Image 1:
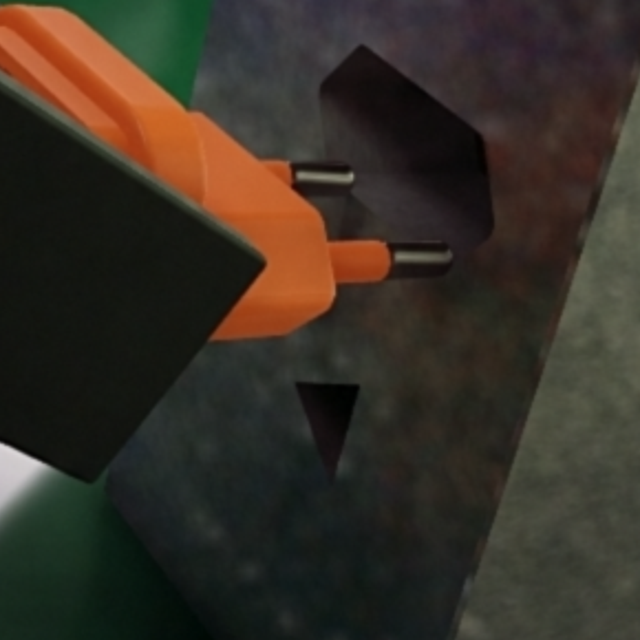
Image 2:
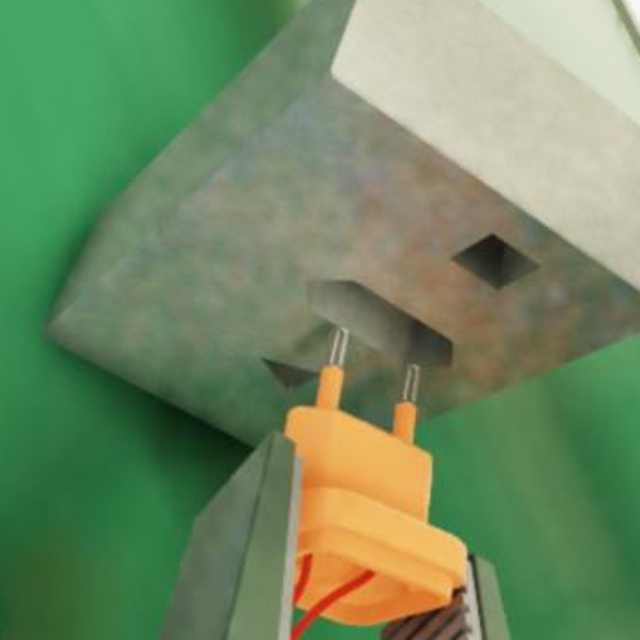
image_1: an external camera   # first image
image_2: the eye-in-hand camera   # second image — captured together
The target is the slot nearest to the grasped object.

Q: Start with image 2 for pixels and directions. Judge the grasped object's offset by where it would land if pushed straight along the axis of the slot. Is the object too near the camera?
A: No

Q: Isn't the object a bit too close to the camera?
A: No

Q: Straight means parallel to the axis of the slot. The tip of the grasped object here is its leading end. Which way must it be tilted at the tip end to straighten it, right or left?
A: right

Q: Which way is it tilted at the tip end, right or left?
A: left

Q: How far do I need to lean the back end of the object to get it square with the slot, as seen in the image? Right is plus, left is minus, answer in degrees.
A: -5°
